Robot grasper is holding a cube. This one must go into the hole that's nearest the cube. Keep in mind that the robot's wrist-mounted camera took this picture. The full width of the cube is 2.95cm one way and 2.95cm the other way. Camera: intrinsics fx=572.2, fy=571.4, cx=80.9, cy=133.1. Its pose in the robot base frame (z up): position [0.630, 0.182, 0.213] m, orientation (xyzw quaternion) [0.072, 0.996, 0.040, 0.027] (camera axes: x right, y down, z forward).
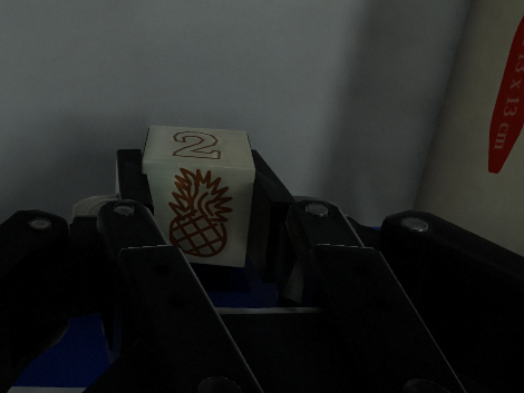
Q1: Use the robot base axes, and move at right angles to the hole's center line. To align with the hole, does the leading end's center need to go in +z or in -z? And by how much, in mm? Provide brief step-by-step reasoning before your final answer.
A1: Move right ≈ -0.1 mm, along [-0.97, 0.18, 0.15]
Move away from the camera ≈ -2.5 mm, along [-0.19, -0.24, -0.95]
z: -0.1 × 0.15 + -2.5 × -0.95 = 2.4 mm
Final answer: 2.4 mm +z

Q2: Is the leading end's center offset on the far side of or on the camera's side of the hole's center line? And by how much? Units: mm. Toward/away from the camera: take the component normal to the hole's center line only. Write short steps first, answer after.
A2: Leading end at (190, 236), hole at (189, 261)
Gap along the axis ≈ 7.1 mm
Pushed straight in, it lands at (189, 256)
Its miss has a component of 4.5 px away from the camera
Scale that way ≈ 1.81 px/mm
Offset = 4.5 / 1.81 = 2.5 mm
Final answer: 2.5 mm to the far side

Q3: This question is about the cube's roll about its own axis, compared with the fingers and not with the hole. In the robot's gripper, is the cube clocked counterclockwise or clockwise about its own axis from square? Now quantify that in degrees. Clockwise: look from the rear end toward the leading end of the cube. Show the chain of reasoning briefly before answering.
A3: Across its leading end, its midline runs from (141, 231) to (241, 241)
Square in the fingers, that would run from (141, 236) to (240, 236)
So it's rolled about 10° clockwise
Final answer: 10° clockwise

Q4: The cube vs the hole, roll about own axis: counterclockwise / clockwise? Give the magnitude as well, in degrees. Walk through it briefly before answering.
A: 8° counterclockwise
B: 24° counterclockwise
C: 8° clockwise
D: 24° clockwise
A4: Across its leading end, its midline runs from (141, 231) to (241, 241)
Matched to the hole, that would run from (141, 235) to (240, 237)
So it's rolled about 8° clockwise
Final answer: C

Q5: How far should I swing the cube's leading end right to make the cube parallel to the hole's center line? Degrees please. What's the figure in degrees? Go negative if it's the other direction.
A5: 1

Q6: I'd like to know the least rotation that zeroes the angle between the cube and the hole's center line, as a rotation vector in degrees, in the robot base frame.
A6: [0, 0, 1]

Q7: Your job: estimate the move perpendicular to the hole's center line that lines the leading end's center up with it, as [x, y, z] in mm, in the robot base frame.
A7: [0.6, 0.6, 2.3]

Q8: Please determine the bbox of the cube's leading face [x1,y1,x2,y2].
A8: [136, 209, 245, 269]

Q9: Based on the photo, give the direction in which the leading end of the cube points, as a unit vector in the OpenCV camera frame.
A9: [0.00, 0.94, 0.35]

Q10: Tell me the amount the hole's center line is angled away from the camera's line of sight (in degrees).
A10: 58

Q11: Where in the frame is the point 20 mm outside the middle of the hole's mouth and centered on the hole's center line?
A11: (192, 201)

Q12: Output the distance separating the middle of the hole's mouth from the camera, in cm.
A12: 17.8 cm

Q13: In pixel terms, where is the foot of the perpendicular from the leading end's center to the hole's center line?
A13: (190, 240)
